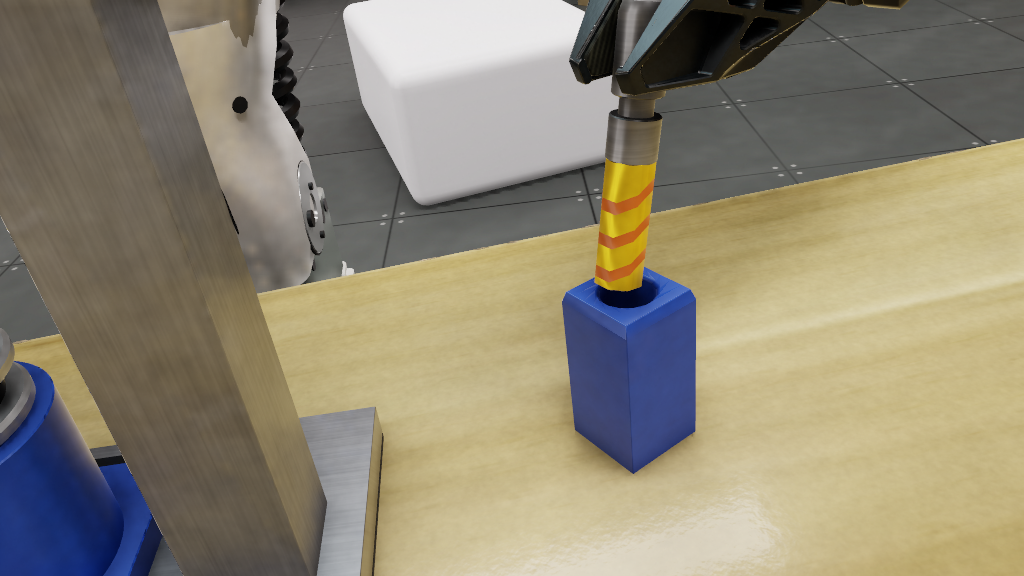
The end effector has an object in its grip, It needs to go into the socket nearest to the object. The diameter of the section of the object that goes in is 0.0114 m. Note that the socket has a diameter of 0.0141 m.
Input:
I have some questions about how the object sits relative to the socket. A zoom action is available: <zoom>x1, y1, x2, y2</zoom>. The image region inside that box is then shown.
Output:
<zoom>450, 120, 730, 400</zoom>
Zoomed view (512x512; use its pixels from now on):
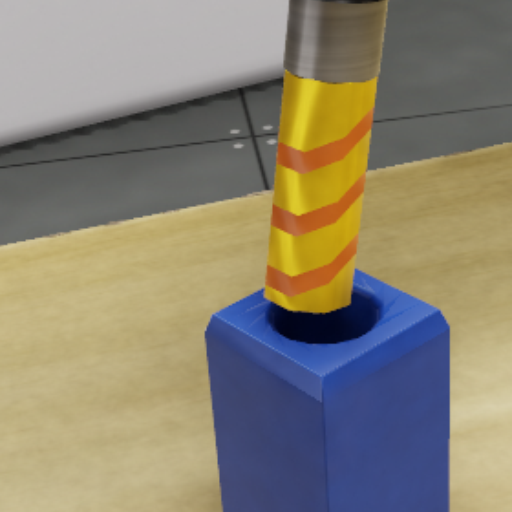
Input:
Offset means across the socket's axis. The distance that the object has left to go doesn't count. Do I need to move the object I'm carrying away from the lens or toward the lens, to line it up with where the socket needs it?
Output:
I need to move it away from the lens.
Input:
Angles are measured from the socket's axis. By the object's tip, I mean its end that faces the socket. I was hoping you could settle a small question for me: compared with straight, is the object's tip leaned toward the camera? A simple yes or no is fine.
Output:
Yes
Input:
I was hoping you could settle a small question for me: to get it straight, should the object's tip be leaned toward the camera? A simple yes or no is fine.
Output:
No
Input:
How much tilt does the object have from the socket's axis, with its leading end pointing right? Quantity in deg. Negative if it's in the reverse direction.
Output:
-8
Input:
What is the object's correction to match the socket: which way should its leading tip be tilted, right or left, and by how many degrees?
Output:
Right, 8 degrees
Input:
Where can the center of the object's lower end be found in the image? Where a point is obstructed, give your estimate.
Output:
(306, 295)
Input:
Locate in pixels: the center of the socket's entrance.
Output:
(324, 311)
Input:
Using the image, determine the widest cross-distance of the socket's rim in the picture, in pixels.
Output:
110 px
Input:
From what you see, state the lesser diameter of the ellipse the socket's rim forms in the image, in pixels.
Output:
59 px
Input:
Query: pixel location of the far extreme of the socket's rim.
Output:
(322, 282)
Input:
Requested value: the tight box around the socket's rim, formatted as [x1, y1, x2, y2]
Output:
[270, 282, 379, 341]
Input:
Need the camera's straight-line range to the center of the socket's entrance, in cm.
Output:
20.4 cm
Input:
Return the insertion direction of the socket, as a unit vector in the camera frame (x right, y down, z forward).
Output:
[0.12, 0.84, 0.53]
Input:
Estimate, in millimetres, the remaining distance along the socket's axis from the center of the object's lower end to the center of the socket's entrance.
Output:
4.1 mm
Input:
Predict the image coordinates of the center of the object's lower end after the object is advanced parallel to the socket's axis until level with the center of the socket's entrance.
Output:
(308, 320)
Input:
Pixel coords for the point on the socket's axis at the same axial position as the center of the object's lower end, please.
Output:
(323, 286)
